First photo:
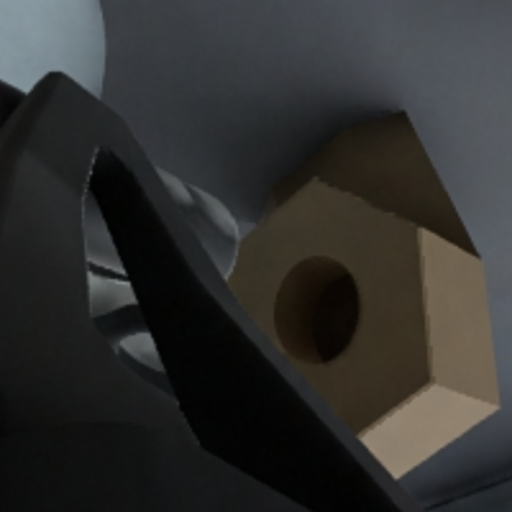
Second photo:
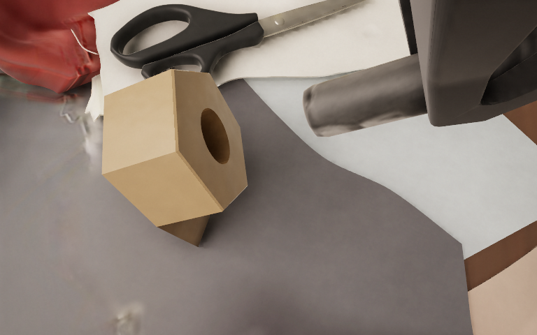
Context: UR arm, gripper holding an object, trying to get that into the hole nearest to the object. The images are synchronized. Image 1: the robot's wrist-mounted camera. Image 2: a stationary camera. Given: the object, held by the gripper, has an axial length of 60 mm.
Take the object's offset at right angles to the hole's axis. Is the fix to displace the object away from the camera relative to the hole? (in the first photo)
No
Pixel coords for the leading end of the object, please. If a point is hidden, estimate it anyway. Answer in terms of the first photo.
[207, 251]
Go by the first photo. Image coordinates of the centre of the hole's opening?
[315, 308]
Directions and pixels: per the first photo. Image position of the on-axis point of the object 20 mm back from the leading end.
[130, 217]
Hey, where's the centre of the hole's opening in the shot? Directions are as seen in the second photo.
[216, 136]
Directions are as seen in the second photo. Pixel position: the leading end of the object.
[306, 114]
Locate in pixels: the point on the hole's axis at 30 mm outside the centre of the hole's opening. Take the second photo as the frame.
[303, 108]
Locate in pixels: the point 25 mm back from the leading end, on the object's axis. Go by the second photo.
[391, 90]
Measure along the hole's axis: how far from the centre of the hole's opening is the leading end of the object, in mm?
30.3 mm
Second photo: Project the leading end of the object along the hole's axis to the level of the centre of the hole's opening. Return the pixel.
[220, 140]
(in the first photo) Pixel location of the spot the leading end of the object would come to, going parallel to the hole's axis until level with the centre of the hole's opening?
[310, 293]
